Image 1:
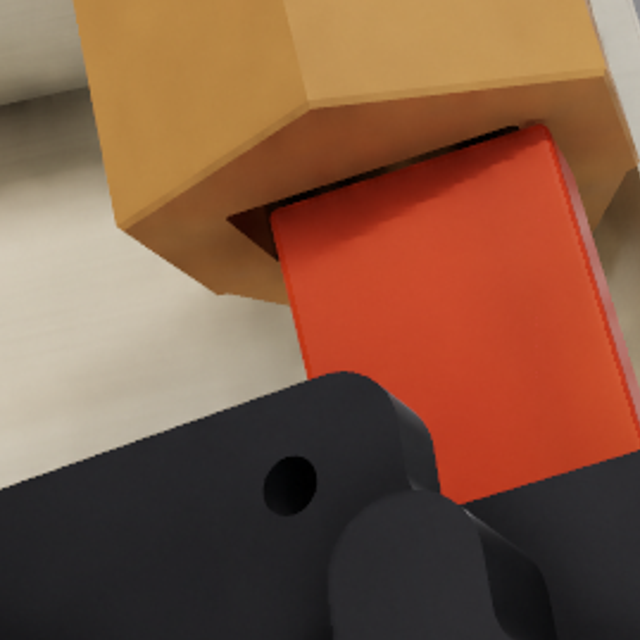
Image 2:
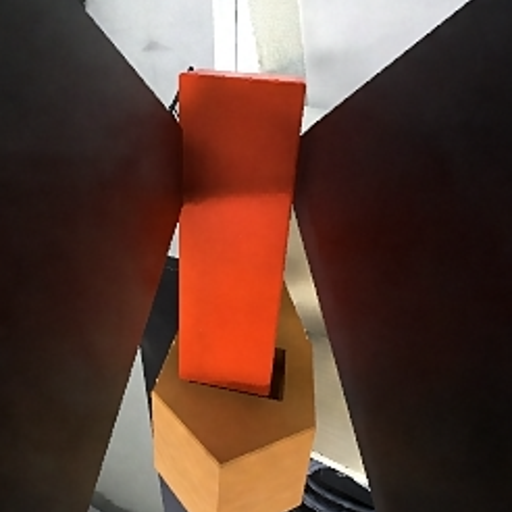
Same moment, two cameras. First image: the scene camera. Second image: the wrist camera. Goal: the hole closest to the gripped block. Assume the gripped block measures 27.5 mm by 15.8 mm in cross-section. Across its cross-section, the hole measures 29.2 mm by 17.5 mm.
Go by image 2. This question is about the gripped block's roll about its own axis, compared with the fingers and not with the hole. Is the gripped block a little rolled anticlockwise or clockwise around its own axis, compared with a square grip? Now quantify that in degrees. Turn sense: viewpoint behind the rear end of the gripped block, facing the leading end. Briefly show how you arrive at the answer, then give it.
Across its leading end, its midline runs from [186, 356] to [270, 372]
Square in the fingers, that would run from [184, 362] to [270, 365]
So it's rolled about 10° clockwise
=> 10 degrees clockwise
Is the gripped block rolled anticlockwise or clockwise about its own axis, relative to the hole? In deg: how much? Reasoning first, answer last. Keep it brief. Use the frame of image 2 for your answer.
Across its leading end, its midline runs from [186, 356] to [270, 372]
Matched to the hole, that would run from [186, 355] to [270, 372]
So it's rolled about 0°
=> 0 degrees
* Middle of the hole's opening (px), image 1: [389, 197]
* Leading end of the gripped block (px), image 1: [422, 188]
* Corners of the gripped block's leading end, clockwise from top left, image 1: [265, 210], [545, 119], [571, 168], [313, 249]
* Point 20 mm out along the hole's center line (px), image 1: [439, 391]
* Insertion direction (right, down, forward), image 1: [-0.19, -0.91, 0.37]
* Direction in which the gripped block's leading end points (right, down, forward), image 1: [-0.20, -0.91, 0.36]
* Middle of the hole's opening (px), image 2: [239, 364]
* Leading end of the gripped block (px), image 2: [228, 364]
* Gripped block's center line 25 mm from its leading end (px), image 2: [232, 301]
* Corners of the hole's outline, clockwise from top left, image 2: [203, 333], [286, 349], [283, 401], [187, 381]
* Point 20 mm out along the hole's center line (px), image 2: [243, 315]
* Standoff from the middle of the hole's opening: 0.6 mm
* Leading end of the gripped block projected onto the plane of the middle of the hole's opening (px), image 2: [228, 365]
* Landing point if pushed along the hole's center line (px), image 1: [420, 183]
